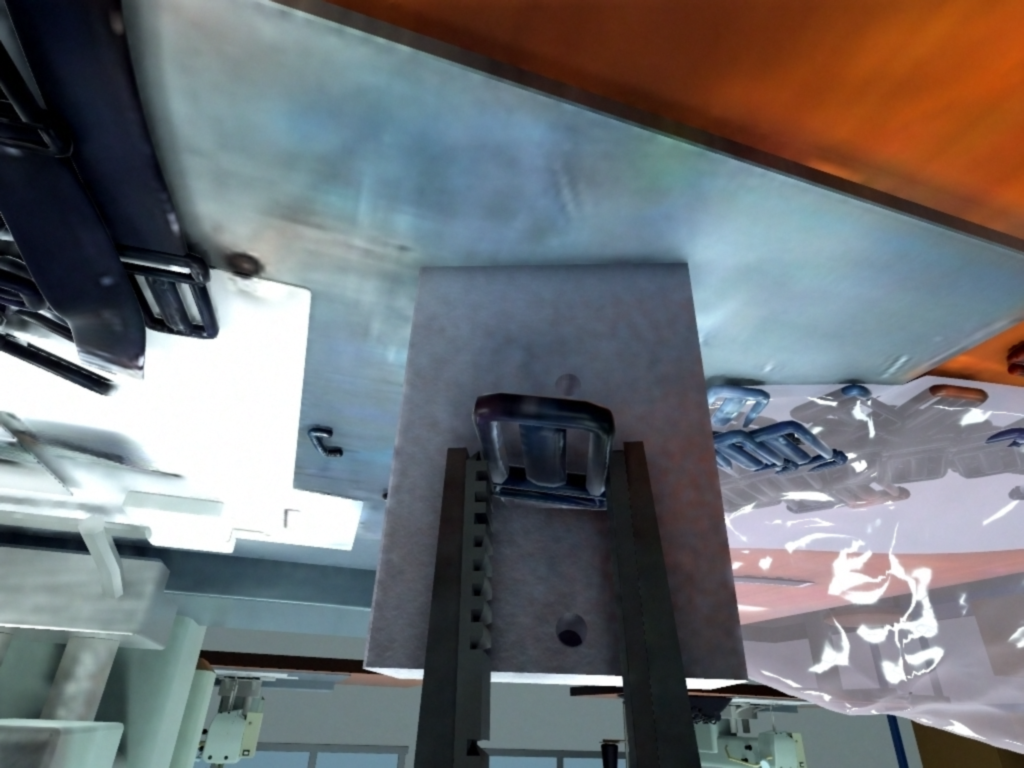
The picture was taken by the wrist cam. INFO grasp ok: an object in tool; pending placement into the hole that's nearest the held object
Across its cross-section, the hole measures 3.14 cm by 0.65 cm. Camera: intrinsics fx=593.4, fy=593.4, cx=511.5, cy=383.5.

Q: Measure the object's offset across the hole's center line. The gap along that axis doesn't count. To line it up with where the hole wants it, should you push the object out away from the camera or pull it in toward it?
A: Push out

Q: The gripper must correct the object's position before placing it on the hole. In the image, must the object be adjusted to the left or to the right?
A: To the right

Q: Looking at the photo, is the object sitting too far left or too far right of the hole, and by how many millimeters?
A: Too far left, 5 mm

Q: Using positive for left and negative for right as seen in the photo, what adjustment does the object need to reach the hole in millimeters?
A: -5 mm

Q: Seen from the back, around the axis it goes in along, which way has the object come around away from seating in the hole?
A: Clockwise

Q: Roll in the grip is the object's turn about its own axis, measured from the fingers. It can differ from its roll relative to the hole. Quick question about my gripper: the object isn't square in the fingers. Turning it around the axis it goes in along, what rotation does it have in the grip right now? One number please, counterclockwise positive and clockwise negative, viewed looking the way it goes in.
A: -9°

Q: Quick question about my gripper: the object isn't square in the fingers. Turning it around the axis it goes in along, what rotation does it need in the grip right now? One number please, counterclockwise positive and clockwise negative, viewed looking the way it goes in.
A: 9°

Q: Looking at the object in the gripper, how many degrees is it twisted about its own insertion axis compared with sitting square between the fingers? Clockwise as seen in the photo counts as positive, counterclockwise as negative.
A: 9°
